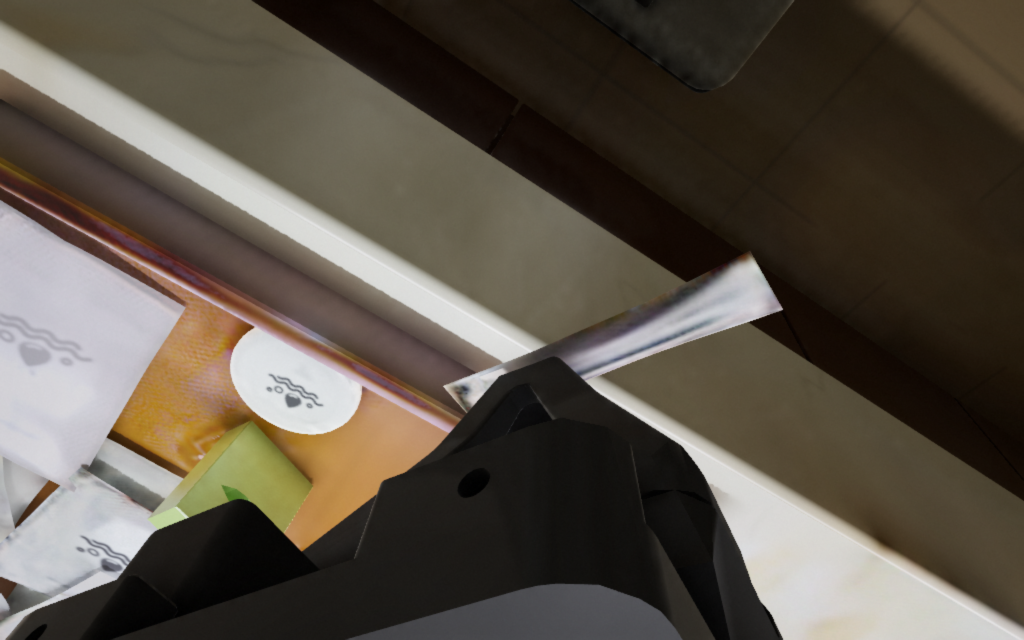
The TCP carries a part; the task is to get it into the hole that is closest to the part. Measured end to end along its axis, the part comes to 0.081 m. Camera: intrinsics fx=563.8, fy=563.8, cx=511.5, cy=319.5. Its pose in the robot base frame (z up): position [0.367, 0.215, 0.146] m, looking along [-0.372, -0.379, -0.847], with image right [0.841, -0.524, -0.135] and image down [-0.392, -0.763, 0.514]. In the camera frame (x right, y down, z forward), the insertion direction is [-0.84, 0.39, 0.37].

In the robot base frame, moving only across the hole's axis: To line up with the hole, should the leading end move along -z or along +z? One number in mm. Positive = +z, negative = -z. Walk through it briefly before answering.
Move down in the image ≈ 0.8 mm, along [0.00, -0.86, 0.52]
Move farther from the camera ≈ 5.4 mm, along [0.00, -0.52, -0.86]
z: 0.8 × 0.52 + 5.4 × -0.86 = -4.2 mm
Answer: -4.2
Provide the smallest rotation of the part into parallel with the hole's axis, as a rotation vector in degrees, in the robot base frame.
[0, -1, 1]
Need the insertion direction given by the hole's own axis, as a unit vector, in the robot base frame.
[-1.00, 0.00, 0.00]
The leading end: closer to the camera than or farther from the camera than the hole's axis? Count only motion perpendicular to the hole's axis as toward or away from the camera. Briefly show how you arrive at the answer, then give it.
Leading end at [460, 408], hole at [241, 501]
Gap along the axis ≈ 94.7 mm
Pushed straight in, it lands at [226, 505]
Its miss has a component of 14.9 px closer to the camera
Scale that way ≈ 2.75 px/mm
Offset = 14.9 / 2.75 = 5.4 mm
Answer: closer
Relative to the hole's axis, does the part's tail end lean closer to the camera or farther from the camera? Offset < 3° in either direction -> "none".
none
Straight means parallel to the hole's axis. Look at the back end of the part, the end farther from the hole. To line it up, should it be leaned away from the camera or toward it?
Toward it
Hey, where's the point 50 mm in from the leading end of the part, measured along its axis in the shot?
[636, 335]
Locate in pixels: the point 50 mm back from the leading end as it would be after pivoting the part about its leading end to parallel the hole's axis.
[635, 336]
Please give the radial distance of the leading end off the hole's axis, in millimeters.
5.5 mm
